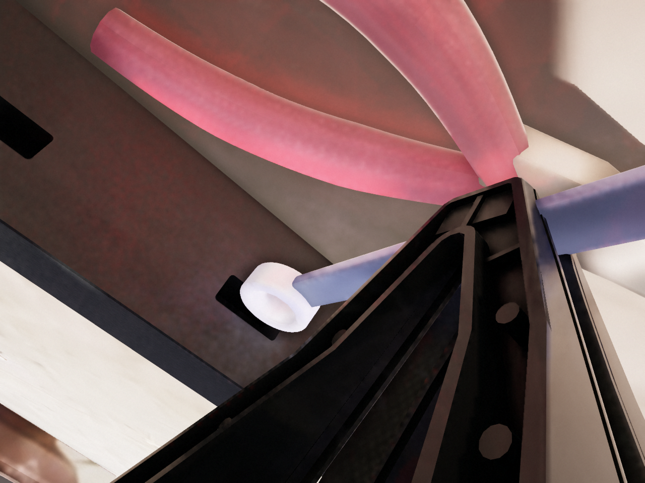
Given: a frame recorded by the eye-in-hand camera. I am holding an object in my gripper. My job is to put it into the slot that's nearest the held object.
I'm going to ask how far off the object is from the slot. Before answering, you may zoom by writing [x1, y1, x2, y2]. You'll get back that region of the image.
[180, 150, 400, 370]
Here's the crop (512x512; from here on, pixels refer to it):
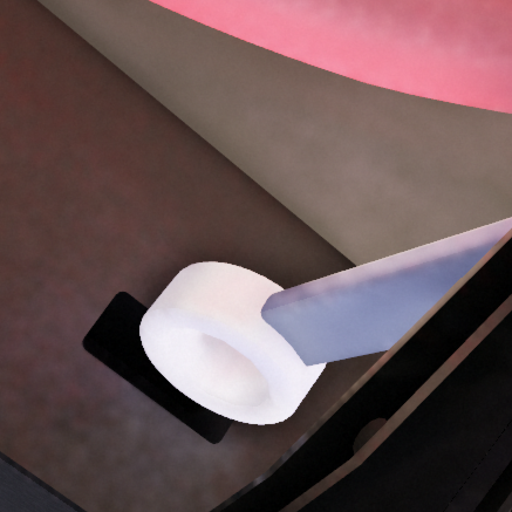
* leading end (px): (185, 358)
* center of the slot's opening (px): (169, 368)
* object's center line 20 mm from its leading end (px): (302, 327)
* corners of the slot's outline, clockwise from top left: (118, 286), (252, 388), (218, 449), (79, 345)
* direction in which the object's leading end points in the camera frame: [-0.62, 0.23, 0.75]
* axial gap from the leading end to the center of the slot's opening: 3.8 mm
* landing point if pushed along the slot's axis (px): (169, 365)
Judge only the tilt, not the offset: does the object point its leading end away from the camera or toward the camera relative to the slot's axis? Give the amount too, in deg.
4° toward
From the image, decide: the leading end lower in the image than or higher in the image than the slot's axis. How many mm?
0.3 mm higher
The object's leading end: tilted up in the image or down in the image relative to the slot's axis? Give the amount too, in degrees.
4° up
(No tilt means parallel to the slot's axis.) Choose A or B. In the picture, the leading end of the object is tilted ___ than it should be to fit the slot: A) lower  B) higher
B
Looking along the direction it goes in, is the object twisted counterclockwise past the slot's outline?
No.
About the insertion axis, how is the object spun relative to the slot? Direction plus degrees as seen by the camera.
CW 2°
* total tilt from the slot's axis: 6°
